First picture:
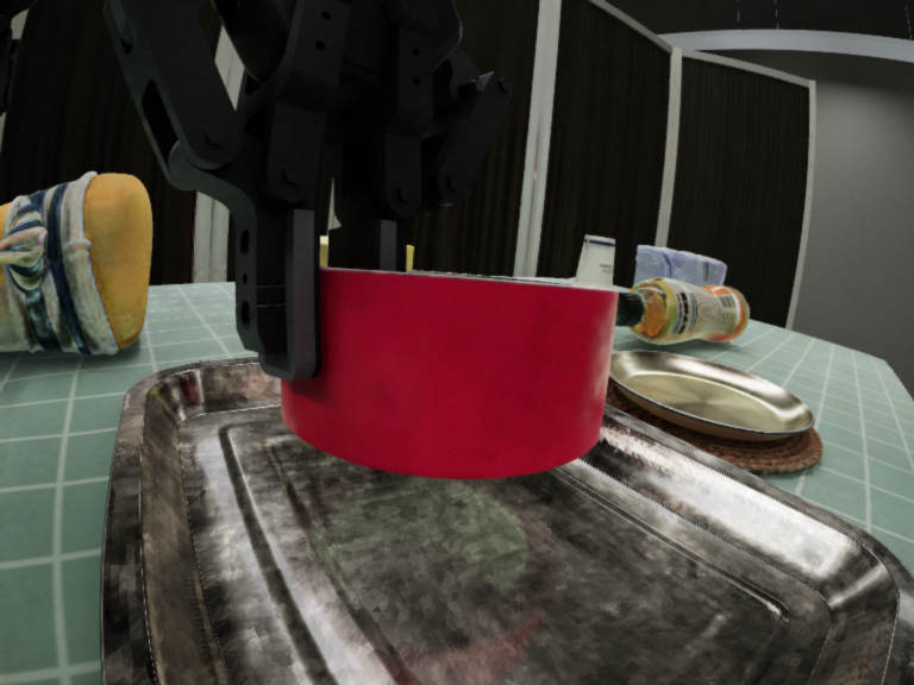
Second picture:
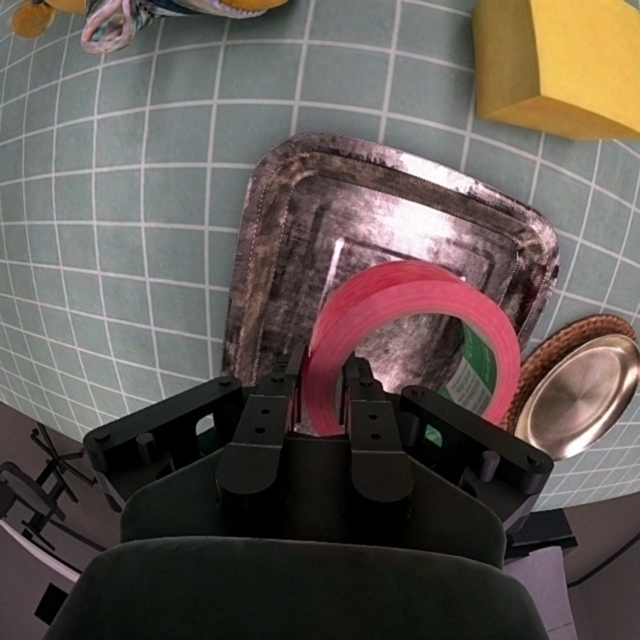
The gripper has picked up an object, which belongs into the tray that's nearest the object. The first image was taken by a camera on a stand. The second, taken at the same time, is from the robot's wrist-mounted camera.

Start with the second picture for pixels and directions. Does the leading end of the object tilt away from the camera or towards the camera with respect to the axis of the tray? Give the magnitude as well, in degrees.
4° away
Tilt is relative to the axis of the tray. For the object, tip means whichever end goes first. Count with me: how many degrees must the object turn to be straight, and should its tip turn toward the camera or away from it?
4 degrees, toward the camera.
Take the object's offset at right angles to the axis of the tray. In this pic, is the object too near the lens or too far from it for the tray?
Too near
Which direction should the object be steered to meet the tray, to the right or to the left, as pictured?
It should be steered to the left.
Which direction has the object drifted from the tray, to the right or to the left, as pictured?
It has drifted to the right.
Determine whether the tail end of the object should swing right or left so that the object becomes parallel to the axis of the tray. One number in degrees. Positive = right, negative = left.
-4
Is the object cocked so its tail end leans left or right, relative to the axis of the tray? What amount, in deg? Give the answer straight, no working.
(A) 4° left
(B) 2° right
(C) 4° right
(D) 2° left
C
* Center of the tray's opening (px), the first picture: (459, 487)
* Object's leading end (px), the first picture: (440, 408)
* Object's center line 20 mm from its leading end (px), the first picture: (445, 348)
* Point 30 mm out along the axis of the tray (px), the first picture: (472, 387)
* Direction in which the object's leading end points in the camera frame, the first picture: [-0.08, 0.98, 0.16]
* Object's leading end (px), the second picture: (402, 351)
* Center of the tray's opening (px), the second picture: (368, 374)
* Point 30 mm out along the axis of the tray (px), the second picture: (370, 406)
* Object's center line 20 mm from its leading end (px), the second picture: (409, 368)
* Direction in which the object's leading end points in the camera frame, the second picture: [0.04, -0.35, 0.93]
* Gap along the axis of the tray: 11 mm
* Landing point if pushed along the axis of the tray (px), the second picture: (399, 341)
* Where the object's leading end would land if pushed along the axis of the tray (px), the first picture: (437, 438)
